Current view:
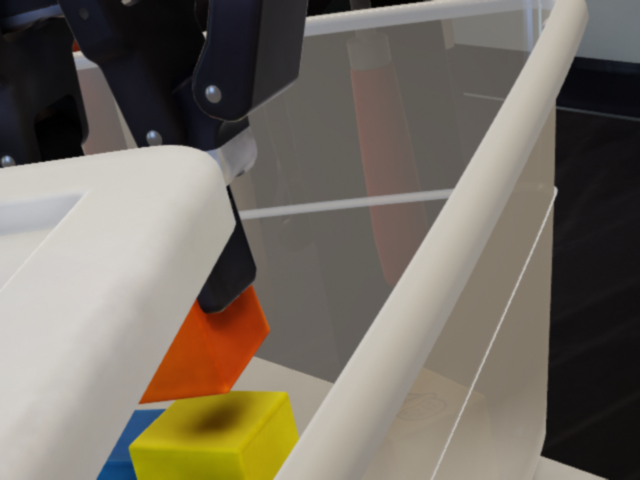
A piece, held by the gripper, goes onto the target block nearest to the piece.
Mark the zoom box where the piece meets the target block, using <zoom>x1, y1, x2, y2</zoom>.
<zoom>60, 200, 340, 480</zoom>
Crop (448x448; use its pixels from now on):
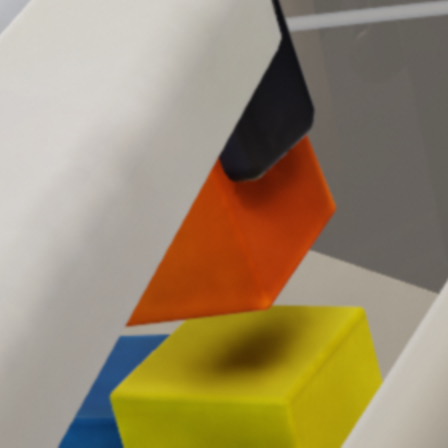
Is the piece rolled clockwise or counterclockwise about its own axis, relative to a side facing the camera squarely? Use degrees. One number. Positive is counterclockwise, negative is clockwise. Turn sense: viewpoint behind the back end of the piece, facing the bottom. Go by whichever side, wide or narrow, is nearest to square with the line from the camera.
-32
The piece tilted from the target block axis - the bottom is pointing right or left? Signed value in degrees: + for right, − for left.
7
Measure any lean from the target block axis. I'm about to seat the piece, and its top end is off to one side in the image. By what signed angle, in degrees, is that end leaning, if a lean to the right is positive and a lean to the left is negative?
-7°
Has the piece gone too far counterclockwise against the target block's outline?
Yes
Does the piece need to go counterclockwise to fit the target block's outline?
No
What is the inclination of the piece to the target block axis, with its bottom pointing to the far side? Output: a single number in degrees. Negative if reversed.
1
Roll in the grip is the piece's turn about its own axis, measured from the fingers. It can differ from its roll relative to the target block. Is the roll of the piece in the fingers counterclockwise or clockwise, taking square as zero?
counterclockwise
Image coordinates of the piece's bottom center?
[223, 269]
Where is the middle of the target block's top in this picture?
[239, 346]
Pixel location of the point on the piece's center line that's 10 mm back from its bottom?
[200, 212]
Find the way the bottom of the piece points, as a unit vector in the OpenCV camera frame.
[0.31, 0.88, 0.36]
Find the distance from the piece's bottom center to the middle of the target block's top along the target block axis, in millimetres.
13.0
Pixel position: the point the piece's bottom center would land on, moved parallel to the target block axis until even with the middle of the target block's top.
[240, 346]
